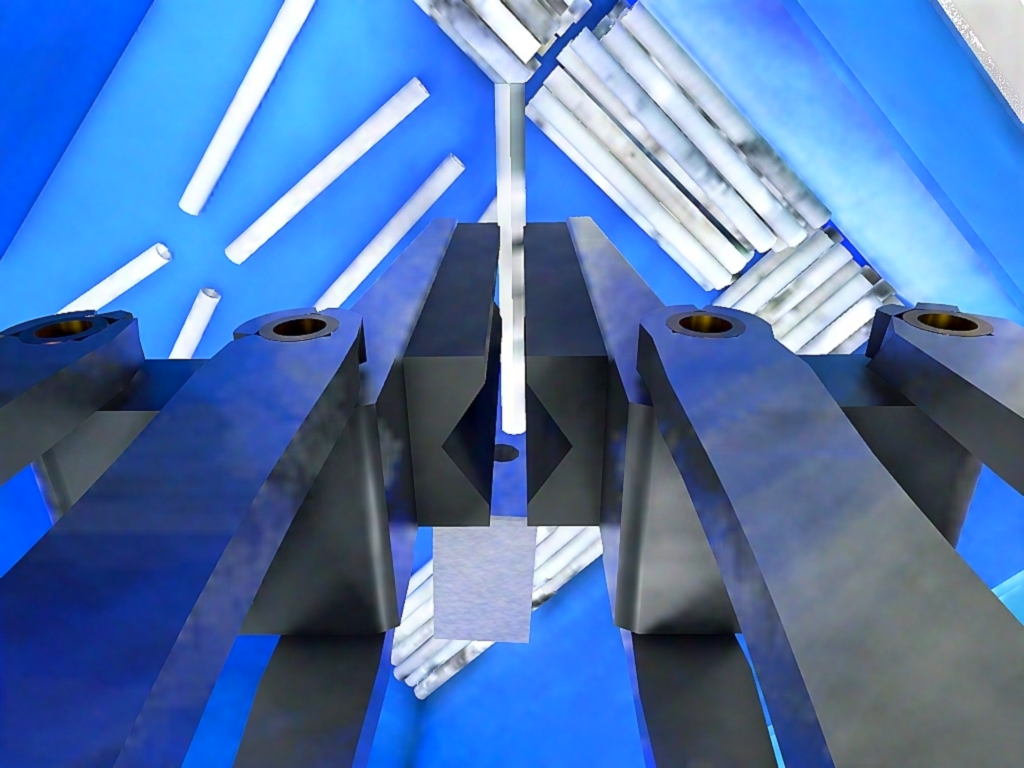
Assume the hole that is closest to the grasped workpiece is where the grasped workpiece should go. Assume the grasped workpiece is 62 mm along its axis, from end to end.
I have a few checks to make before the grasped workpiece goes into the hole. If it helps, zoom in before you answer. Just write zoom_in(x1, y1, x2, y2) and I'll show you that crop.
zoom_in(390, 250, 640, 500)
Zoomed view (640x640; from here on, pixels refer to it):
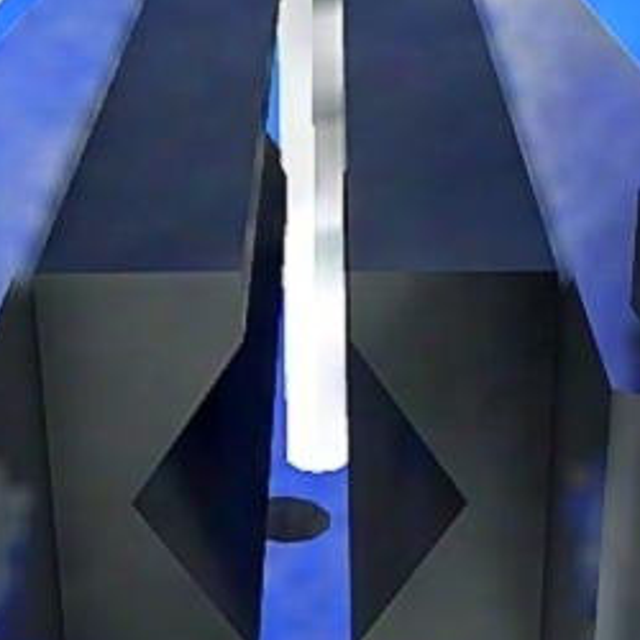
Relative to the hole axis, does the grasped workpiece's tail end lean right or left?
left
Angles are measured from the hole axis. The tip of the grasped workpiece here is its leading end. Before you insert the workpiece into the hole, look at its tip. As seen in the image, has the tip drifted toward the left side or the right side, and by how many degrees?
The right side, 3 degrees
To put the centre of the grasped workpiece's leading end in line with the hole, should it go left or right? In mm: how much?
left, 2.4 mm
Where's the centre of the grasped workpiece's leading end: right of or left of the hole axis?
right
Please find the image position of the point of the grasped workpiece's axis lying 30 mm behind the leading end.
(312, 77)
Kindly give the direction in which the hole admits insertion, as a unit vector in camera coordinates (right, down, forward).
[-0.04, 0.90, 0.44]
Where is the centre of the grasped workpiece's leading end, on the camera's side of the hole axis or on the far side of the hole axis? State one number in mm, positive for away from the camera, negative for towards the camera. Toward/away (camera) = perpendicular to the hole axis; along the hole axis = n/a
-2.3
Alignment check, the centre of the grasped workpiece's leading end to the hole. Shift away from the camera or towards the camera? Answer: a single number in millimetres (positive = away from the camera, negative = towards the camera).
+2.3
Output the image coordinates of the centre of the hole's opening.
(285, 519)
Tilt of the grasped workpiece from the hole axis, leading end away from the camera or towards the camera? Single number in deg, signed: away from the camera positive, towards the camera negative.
-1
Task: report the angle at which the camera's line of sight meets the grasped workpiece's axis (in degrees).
61°
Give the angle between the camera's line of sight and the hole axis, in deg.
58°
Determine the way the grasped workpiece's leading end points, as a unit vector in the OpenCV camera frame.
[0.02, 0.90, 0.43]
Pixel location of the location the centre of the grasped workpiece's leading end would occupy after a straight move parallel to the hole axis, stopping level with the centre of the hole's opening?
(314, 536)
